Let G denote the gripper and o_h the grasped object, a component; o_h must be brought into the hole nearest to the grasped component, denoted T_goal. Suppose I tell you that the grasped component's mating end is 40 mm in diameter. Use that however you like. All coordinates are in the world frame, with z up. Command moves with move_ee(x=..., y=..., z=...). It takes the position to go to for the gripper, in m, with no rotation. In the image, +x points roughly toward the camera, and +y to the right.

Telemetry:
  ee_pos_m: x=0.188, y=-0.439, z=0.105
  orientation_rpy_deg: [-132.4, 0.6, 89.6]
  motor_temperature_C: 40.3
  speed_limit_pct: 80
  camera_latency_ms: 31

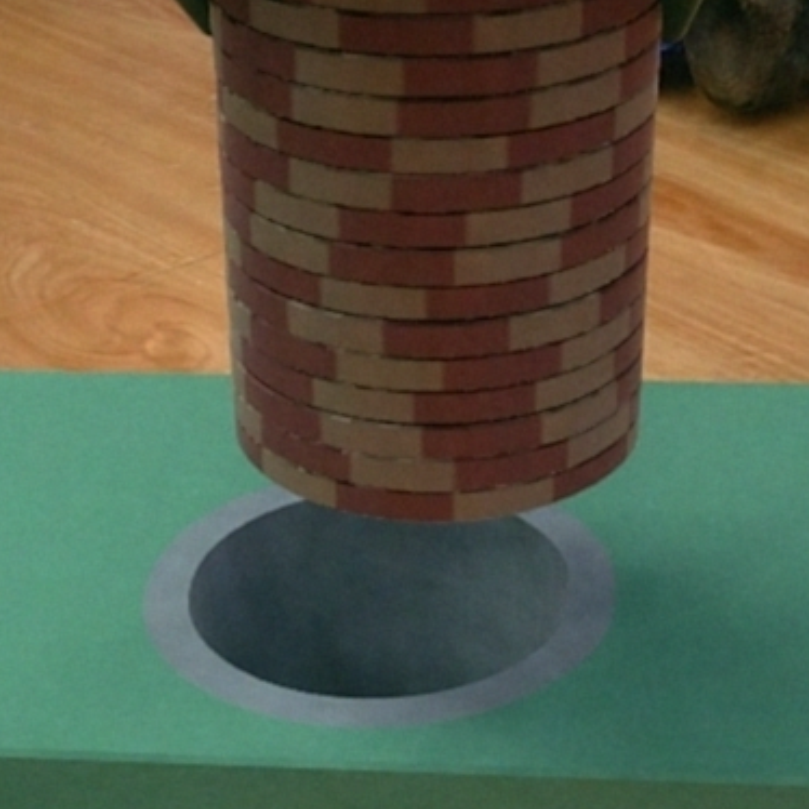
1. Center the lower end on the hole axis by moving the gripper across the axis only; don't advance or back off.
move_ee(x=0.184, y=-0.446, z=0.105)
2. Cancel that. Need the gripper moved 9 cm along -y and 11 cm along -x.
move_ee(x=0.078, y=-0.529, z=0.105)
